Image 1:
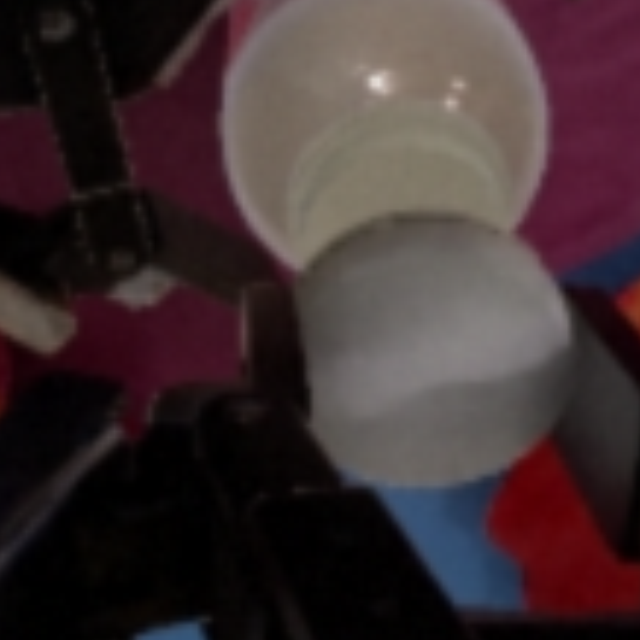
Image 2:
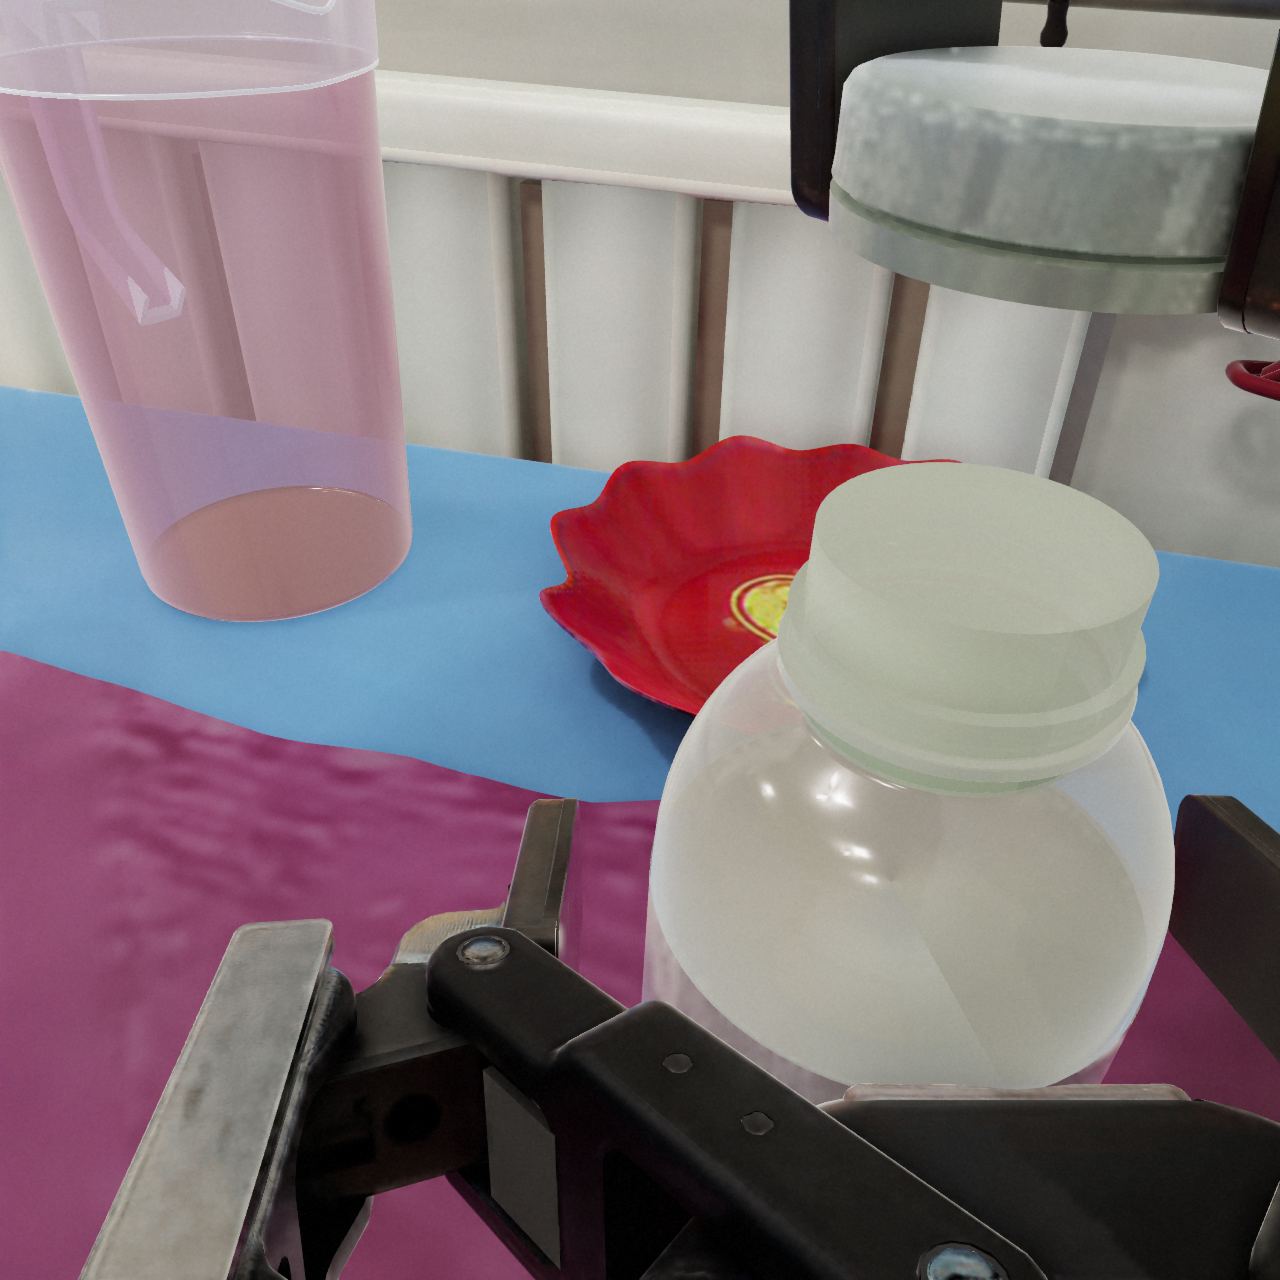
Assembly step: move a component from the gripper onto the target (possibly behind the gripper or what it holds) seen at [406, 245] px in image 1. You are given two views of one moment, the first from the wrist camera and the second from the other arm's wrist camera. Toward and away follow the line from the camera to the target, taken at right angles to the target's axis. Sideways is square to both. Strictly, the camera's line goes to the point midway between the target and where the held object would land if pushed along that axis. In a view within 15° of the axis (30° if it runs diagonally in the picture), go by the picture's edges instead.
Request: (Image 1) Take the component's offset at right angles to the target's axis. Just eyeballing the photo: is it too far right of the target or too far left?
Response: It's too far left.
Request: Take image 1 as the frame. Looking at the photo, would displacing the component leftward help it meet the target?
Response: No
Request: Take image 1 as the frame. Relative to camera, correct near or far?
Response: Far
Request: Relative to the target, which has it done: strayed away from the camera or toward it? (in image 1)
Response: toward
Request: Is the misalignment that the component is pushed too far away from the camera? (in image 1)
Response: No
